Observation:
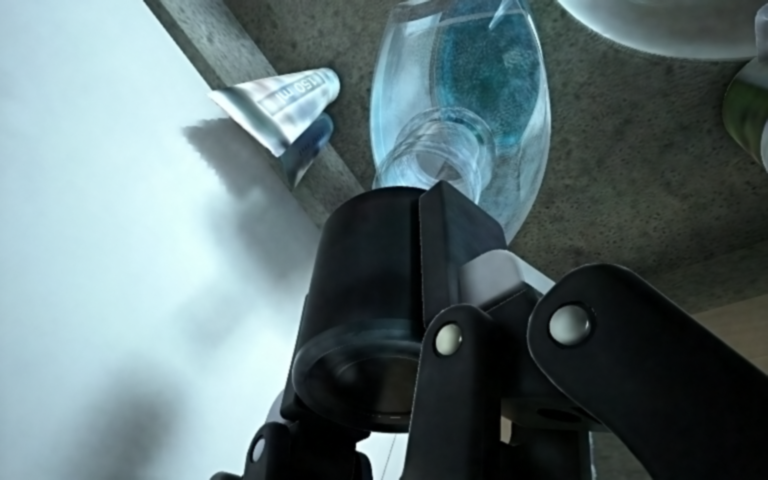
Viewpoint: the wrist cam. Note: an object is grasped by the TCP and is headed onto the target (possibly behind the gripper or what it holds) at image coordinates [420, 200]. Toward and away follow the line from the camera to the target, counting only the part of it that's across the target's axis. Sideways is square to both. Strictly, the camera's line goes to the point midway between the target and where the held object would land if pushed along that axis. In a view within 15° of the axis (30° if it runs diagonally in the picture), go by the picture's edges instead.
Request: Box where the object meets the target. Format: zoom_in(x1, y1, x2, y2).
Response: zoom_in(240, 100, 590, 450)
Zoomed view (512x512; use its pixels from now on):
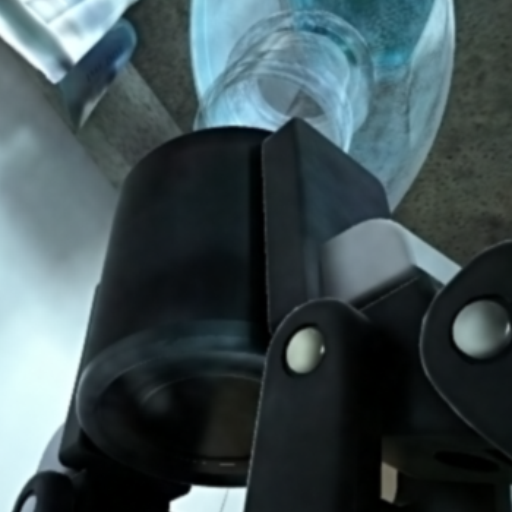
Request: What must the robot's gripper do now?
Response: Tilt the object's rear end 17° left and 7° to the near side, pivoting on its leading end. Then slide it straight on.
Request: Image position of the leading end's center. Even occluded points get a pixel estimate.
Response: (230, 216)
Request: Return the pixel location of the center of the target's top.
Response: (264, 147)
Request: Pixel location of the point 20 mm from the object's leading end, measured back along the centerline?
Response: (226, 300)
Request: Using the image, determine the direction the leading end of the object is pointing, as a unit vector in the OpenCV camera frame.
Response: [0.06, -0.67, 0.74]
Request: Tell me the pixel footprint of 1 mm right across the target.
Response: 4.4
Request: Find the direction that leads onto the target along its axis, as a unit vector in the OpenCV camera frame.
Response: [0.29, -0.48, 0.83]
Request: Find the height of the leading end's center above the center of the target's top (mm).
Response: 30
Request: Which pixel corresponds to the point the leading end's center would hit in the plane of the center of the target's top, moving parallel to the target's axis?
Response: (265, 150)
